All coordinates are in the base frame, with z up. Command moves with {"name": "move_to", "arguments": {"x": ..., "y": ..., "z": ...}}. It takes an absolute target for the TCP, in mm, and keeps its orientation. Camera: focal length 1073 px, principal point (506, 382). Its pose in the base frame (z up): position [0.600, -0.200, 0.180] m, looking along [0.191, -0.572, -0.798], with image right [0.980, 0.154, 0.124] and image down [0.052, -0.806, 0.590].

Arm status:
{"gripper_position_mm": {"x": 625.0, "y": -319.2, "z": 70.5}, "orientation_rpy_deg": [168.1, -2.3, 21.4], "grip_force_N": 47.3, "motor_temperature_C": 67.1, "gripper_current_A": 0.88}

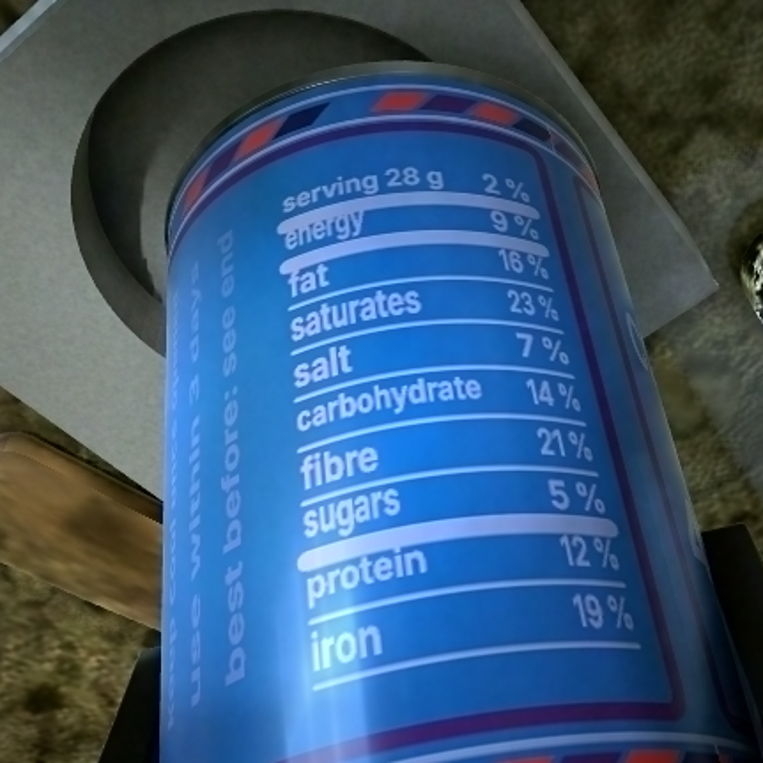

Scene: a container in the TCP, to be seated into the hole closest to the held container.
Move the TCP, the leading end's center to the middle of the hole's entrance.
{"name": "move_to", "arguments": {"x": 609.4, "y": -326.0, "z": 57.6}}
